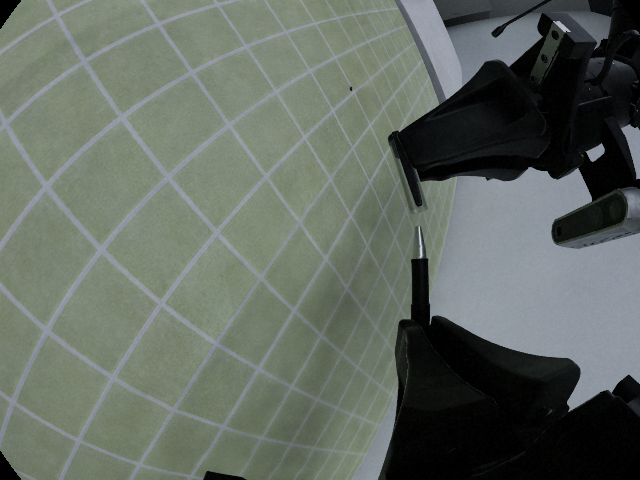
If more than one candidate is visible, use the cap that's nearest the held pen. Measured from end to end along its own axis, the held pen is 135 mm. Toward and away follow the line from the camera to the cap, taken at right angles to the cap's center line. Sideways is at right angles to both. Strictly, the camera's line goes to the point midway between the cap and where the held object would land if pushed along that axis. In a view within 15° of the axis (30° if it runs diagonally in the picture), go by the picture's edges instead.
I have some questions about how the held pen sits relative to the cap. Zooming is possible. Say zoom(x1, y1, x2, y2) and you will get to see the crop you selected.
zoom(380, 190, 480, 290)
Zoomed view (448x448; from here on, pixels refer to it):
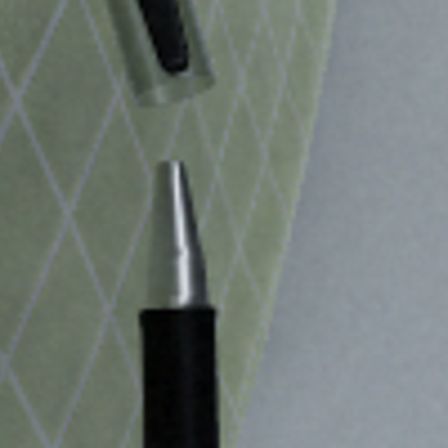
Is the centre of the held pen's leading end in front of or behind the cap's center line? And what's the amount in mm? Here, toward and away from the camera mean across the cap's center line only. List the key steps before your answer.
Leading end at [169, 162], cap at [175, 91]
Gap along the axis ≈ 7.8 mm
Pushed straight in, it lands at [151, 94]
Its miss has a component of 4.3 px toward the viewer
Scale that way ≈ 2.29 px/mm
Offset = 4.3 / 2.29 = 1.9 mm
Answer: in front, 1.9 mm
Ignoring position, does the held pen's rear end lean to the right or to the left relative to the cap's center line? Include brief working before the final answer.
Leading end at [169, 162]
20 mm back along its center line: [178, 352]
If it were straight, that would be at [214, 347]
The difference has a component of 35.7 px to the left
At about 9.43 px/mm, that's 35.7 / 9.43 = 3.8 mm
Its rear end leans asin(3.8 / 20) = 11° that way, so its leading end points to the right
Answer: left
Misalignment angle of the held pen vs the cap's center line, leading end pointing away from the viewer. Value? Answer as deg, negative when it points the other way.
-3
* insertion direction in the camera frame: [-0.17, -0.96, 0.22]
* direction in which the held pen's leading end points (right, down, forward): [-0.02, -0.99, 0.10]
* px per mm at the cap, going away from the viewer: 2.3
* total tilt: 11°
